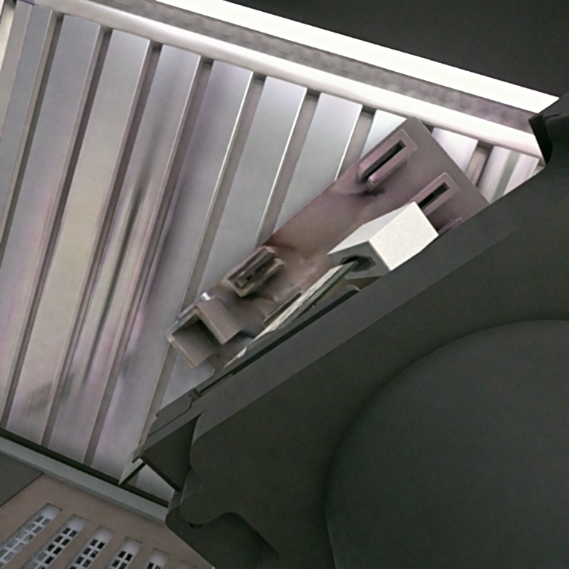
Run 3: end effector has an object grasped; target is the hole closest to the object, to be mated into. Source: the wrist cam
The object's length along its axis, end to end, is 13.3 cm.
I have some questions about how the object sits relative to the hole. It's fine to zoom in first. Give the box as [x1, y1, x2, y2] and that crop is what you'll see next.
[270, 220, 430, 380]
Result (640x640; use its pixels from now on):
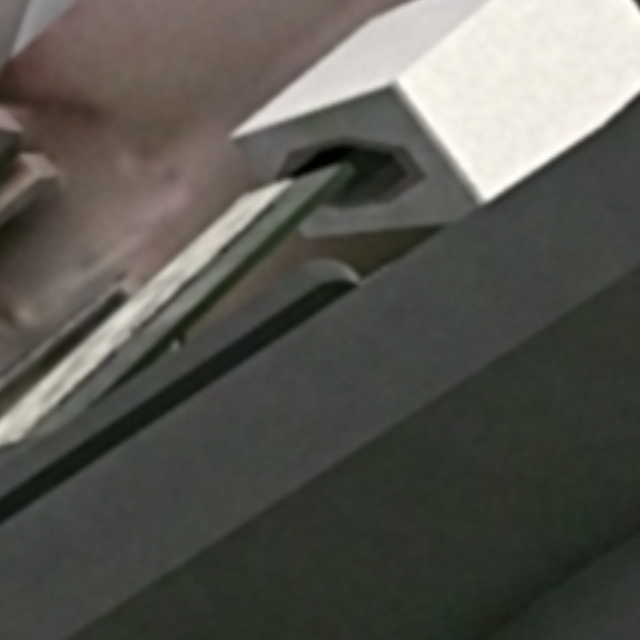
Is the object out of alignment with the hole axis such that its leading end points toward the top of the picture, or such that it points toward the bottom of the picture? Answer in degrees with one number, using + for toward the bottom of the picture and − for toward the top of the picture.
-3
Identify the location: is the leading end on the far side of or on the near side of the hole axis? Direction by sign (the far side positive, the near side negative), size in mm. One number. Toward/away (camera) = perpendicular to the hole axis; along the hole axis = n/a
-11.1
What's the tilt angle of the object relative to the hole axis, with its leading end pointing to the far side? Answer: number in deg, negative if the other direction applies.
6
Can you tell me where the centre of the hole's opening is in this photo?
(340, 175)
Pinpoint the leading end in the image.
(292, 186)
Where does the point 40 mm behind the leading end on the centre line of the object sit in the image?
(72, 391)
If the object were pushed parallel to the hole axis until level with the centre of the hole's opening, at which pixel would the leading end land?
(349, 137)
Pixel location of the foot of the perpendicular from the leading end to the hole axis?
(286, 221)
